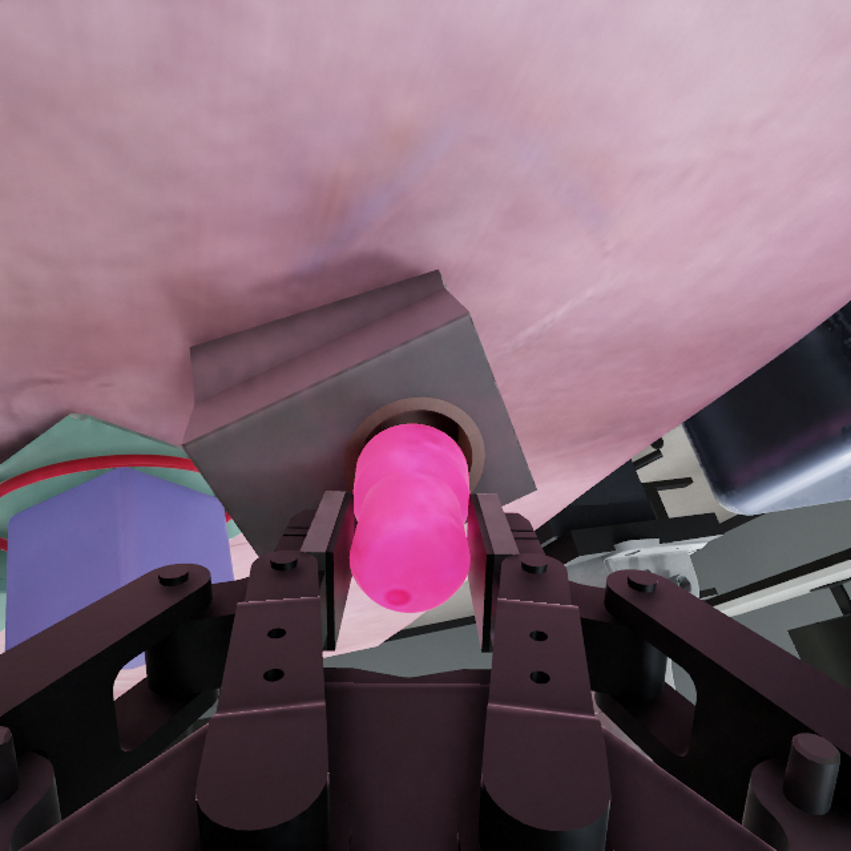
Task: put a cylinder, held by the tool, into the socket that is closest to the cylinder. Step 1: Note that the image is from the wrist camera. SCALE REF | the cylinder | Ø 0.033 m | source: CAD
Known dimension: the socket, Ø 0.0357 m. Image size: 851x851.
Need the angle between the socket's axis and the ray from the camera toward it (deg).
30
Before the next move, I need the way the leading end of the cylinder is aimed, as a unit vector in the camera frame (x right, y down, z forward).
[-0.01, -0.42, 0.91]
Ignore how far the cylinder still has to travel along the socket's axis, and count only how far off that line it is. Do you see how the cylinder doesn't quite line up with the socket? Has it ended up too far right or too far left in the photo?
It's ended up too far left.
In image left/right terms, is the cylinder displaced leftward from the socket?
Yes
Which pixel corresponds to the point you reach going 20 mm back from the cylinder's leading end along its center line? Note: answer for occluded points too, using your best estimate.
[411, 507]
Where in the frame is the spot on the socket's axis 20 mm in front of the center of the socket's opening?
[428, 497]
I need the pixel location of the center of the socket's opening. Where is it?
[415, 463]
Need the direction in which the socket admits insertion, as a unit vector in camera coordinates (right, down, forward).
[-0.20, -0.41, 0.89]
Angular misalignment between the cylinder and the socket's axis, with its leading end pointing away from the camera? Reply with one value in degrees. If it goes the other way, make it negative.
4
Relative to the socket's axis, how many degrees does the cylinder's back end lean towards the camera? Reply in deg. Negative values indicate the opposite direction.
4
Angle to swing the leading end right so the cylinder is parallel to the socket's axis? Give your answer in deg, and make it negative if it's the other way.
-10
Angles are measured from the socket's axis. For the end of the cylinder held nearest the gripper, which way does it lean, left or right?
left
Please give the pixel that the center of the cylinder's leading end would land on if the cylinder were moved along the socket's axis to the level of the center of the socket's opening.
[409, 465]
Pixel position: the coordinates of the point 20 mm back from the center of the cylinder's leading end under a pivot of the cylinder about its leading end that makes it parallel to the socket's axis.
[425, 507]
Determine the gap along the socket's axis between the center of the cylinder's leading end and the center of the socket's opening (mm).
4.1
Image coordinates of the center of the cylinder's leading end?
[412, 471]
